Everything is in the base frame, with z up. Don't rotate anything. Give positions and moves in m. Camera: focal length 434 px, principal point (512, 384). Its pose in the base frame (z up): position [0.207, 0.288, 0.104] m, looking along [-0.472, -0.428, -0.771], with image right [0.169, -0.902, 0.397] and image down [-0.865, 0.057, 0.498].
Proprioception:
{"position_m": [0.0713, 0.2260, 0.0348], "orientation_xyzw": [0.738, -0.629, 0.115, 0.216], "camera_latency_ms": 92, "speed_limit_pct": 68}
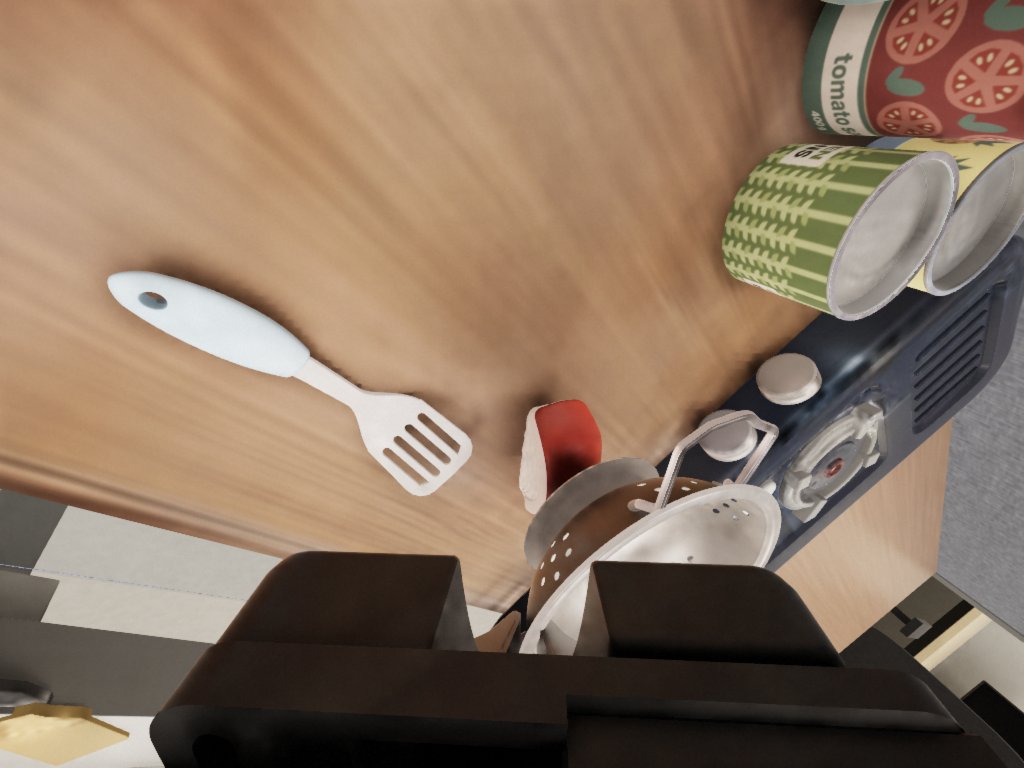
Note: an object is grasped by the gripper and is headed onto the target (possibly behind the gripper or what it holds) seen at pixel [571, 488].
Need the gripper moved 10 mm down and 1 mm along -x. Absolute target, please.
[0.0703, 0.2260, 0.0248]

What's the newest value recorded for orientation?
[0.738, -0.629, 0.115, 0.216]
